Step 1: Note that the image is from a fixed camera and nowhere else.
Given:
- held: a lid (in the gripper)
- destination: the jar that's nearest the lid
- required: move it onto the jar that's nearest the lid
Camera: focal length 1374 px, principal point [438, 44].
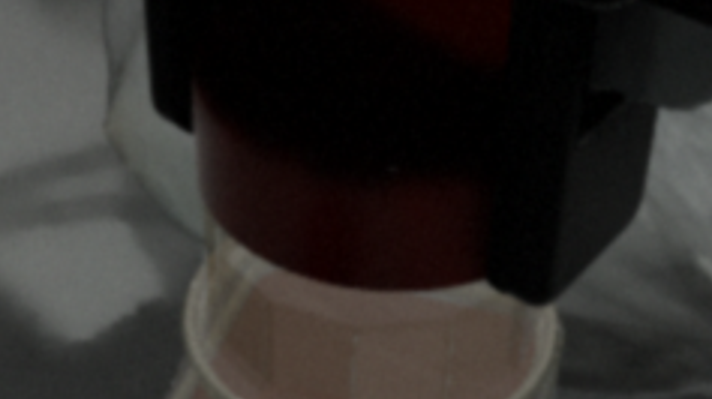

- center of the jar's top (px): [376, 216]
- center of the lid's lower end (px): [393, 155]
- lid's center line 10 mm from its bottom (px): [396, 82]
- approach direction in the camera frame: [-0.06, 0.86, 0.50]
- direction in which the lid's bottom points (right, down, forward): [-0.05, 0.84, 0.55]
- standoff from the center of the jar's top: 2.8 mm
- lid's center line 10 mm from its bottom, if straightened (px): [398, 79]
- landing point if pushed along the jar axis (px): [392, 175]
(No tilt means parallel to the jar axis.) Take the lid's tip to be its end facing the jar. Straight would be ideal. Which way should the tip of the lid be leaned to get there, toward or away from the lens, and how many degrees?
Toward the lens, 3°
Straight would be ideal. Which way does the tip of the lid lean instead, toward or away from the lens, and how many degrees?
Away from the lens, 3°
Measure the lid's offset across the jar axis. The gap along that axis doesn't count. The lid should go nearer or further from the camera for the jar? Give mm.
Nearer, 7.6 mm.
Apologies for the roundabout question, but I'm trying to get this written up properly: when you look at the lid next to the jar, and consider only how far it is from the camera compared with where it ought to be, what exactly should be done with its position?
Move it closer to the camera
